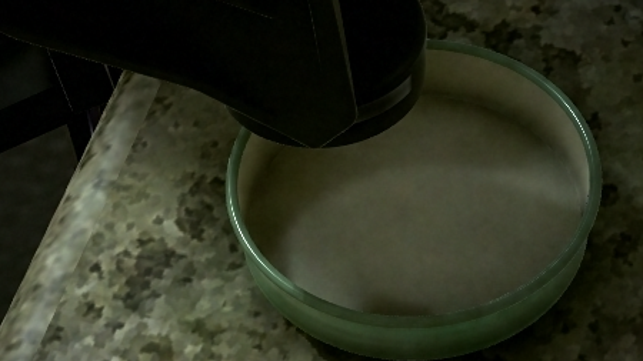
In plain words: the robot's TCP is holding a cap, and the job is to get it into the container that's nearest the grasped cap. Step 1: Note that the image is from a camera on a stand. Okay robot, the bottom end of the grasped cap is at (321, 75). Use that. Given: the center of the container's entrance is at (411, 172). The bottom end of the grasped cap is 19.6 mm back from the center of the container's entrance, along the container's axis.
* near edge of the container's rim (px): (422, 315)
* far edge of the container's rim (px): (400, 44)
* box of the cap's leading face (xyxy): [217, 6, 425, 150]
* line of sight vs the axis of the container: 40°
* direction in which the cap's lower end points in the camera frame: [0.09, 0.66, 0.75]
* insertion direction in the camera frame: [0.11, 0.61, 0.78]
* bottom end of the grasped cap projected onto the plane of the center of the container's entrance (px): (326, 142)

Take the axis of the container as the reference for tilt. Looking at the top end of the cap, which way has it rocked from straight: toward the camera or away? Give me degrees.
Away from the camera, 4°

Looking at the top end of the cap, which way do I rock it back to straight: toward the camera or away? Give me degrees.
Toward the camera, 4°

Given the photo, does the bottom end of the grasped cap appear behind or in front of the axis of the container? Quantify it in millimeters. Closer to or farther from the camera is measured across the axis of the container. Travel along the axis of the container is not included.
9.4 mm behind
